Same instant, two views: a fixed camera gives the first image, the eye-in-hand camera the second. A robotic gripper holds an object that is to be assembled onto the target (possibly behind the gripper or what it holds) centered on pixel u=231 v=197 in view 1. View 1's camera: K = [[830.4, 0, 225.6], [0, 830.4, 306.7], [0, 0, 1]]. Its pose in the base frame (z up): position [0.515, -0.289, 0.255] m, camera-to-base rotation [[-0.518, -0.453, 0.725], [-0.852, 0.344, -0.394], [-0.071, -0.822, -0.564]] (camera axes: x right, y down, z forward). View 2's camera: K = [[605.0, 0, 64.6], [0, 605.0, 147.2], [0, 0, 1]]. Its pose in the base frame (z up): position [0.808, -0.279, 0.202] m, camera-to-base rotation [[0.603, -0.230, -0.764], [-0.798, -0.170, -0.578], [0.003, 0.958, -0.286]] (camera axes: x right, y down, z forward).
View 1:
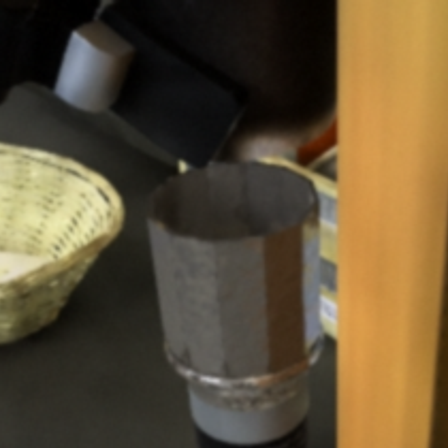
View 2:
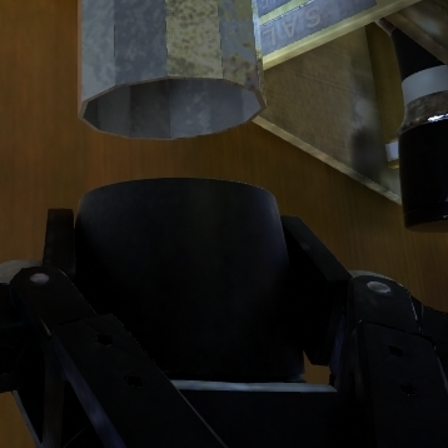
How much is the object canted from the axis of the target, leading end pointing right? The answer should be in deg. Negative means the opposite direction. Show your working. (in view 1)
Leading end at [241, 121]
30 mm back along its center line: [231, 9]
If it were straight, that would be at [234, 8]
The difference has a component of 3.1 px left
At about 3.99 px/mm, that's 3.1 / 3.99 = 0.8 mm
Its back end leans asin(0.8 / 30) = 2° that way, so its leading end points right
So: 2
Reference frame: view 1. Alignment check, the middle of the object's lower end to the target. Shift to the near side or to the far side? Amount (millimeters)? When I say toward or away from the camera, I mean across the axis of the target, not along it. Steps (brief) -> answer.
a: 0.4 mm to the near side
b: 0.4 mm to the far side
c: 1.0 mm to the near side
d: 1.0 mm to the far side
View 1: leading end at [241, 121], target at [231, 197]
View 2: leading end at [174, 200], target at [170, 113]
Let g be the gap along the axis, d the offset away from view 1's camera, and s the offset to the right in view 1
s ≈ 4.3 mm
In view 1 it looks 20.2 mm out along the axis: 0.89 g + 0.45 d = 20.2
In view 2 it looks -0.1 mm across the axis (right is positive): 0.98 d + 0.21 s = -0.1
Solving: g = 23.2 mm, d = -1.0 mm
So: d
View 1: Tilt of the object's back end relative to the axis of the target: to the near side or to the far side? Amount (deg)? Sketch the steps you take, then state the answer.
Leading end at [241, 121]
30 mm back along its center line: [231, 9]
If it were straight, that would be at [234, 8]
The difference has a component of 0.6 px to the near side
At about 1.07 px/mm, that's 0.6 / 1.07 = 0.6 mm
Its back end leans asin(0.6 / 30) = 1° that way, so its leading end points to the far side
So: 1° to the near side
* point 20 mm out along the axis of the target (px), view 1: [226, 132]
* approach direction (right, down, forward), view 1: [0.07, 0.82, 0.56]
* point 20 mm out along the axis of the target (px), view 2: [174, 185]
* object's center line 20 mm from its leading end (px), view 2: [176, 277]
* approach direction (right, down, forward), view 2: [0.00, -0.96, 0.29]
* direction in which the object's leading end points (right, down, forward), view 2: [0.03, -0.95, 0.30]
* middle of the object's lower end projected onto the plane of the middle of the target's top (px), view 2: [170, 118]
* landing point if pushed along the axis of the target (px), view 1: [246, 198]
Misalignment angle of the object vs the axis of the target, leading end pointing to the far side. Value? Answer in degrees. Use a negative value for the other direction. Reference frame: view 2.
1
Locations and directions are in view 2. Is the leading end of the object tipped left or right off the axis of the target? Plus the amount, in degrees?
1° right
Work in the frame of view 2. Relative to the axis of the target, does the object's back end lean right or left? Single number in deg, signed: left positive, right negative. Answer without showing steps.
1
